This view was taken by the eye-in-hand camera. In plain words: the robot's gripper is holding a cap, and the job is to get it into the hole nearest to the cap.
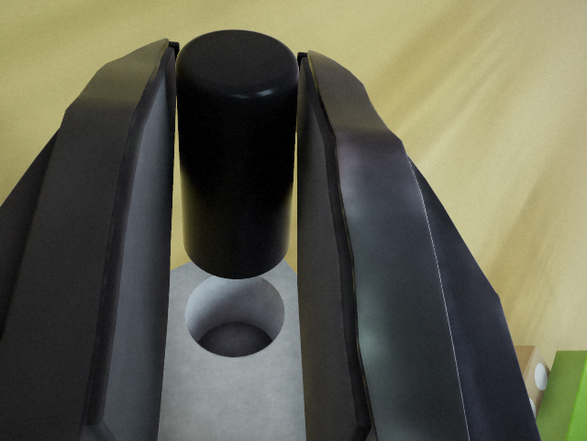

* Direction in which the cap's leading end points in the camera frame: [-0.08, 0.67, 0.73]
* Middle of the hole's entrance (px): (235, 311)
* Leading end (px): (237, 237)
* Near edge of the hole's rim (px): (235, 357)
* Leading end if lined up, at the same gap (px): (235, 247)
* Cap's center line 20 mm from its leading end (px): (237, 132)
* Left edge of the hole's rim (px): (184, 312)
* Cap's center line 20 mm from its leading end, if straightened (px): (237, 135)
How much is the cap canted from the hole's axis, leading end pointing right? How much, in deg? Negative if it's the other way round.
0
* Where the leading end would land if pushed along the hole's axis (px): (237, 302)
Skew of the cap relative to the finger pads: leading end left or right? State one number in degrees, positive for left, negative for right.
-1
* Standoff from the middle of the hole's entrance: 18.3 mm
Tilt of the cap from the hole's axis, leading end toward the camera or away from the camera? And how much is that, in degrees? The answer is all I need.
1° toward
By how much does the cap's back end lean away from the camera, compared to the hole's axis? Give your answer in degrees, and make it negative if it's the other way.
1
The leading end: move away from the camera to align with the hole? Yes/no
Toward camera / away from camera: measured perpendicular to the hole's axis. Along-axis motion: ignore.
No
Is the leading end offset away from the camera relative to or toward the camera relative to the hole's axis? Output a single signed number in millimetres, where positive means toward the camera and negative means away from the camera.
-1.9
